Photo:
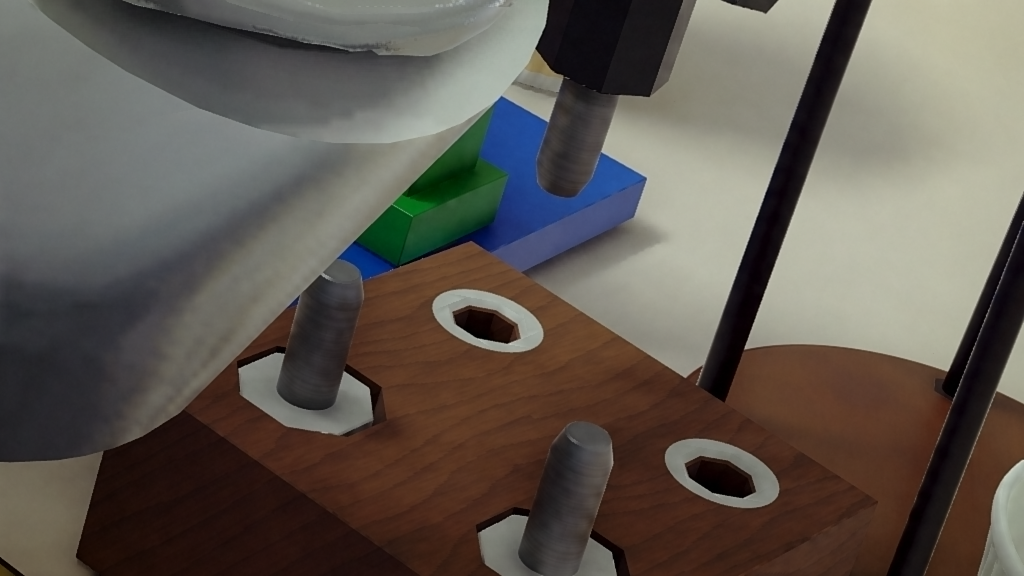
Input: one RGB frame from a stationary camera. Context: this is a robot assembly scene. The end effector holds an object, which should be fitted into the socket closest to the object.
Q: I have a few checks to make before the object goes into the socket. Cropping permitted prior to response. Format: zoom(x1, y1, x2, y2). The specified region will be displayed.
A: zoom(300, 0, 790, 490)
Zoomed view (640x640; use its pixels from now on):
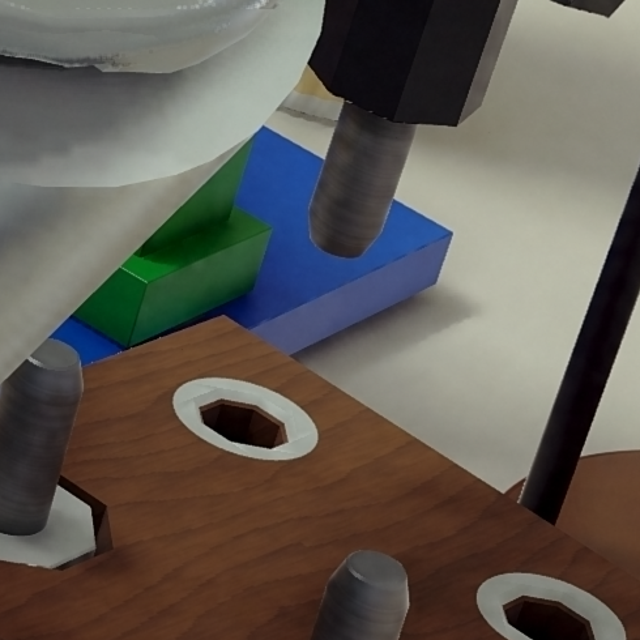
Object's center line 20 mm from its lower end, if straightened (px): (380, 110)
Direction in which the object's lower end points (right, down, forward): [-0.28, 0.84, 0.46]

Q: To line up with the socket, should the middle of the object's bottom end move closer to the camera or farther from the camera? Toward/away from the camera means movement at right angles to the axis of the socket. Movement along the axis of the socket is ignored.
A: Farther

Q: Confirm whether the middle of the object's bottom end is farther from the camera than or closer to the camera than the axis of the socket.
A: Closer
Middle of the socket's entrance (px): (245, 418)
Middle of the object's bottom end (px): (336, 245)
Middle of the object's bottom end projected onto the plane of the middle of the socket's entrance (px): (272, 440)
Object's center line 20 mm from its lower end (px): (381, 110)
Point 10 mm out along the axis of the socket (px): (266, 355)
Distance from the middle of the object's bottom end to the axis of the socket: 5.5 mm
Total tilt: 1°
